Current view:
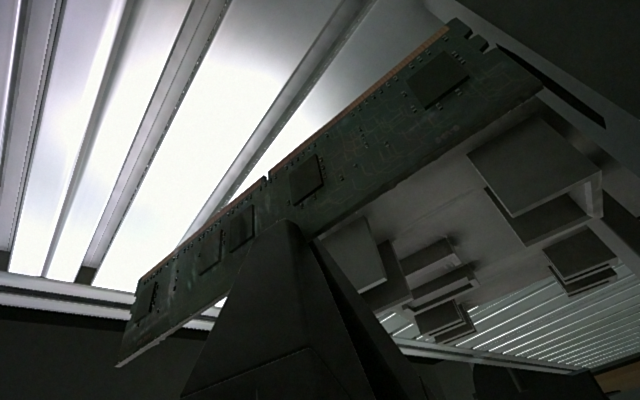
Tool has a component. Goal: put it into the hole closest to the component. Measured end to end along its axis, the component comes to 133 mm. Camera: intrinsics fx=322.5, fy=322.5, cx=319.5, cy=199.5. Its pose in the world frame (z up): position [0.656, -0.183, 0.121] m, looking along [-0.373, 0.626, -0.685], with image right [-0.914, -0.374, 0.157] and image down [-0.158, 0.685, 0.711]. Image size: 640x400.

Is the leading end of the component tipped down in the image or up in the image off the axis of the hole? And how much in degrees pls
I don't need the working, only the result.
down, 1 degree
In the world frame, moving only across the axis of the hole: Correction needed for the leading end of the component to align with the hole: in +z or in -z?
+z
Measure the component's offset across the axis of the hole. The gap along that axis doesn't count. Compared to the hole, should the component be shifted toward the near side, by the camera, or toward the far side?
Toward the far side, 3.2 mm.
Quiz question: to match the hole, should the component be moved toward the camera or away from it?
Away from it
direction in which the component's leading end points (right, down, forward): [0.75, -0.53, -0.40]
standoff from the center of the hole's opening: 3.9 mm
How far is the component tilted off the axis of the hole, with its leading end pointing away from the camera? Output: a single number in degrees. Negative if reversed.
0
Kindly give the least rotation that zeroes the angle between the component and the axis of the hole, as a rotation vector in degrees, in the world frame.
[1, 0, 0]
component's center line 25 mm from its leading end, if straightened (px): (383, 130)
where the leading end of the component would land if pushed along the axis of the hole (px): (512, 30)
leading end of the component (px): (492, 45)
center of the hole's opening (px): (541, 78)
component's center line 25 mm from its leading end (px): (382, 128)
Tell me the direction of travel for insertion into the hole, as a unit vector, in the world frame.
[-0.44, -0.90, 0.00]
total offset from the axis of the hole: 10.9 mm
